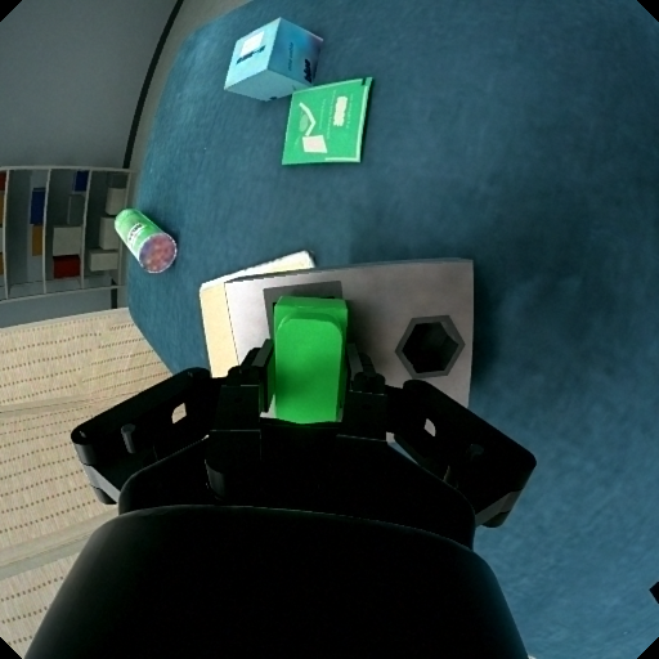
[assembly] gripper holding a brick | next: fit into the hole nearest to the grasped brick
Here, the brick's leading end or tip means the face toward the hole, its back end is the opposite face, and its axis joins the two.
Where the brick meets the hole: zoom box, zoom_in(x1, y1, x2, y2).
zoom_in(180, 250, 410, 480)
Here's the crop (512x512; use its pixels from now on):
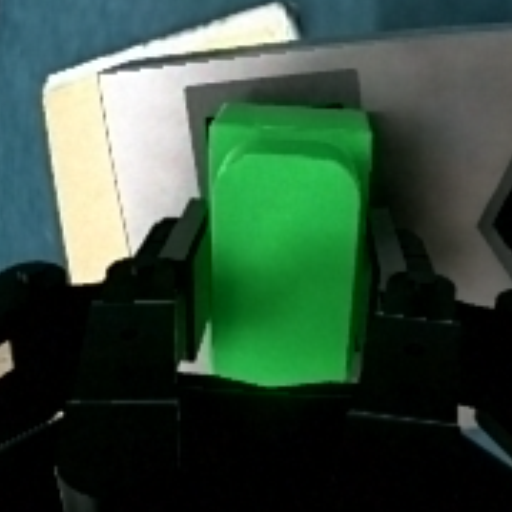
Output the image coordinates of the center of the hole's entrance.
(289, 241)
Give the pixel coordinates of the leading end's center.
(288, 238)
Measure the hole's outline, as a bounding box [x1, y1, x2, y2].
[204, 103, 367, 358]
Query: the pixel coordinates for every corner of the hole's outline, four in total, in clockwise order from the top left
(204, 117), (343, 103), (367, 351), (242, 358)
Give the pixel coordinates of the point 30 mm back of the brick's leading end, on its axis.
(282, 294)
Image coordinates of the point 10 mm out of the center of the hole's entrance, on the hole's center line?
(284, 256)
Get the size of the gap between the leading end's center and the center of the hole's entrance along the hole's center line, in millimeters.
3.2 mm
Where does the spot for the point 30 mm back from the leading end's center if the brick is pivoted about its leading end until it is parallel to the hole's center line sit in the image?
(271, 292)
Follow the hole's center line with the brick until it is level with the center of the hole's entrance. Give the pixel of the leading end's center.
(289, 234)
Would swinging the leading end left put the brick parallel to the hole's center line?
no
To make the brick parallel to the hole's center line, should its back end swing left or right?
left
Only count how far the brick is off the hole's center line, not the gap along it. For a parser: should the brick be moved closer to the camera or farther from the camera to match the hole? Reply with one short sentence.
It should be moved farther from the camera.
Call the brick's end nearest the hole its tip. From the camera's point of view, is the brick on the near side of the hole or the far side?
The near side.
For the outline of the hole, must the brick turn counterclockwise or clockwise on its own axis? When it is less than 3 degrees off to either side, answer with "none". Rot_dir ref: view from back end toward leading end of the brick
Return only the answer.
counterclockwise
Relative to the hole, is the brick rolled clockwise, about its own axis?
yes
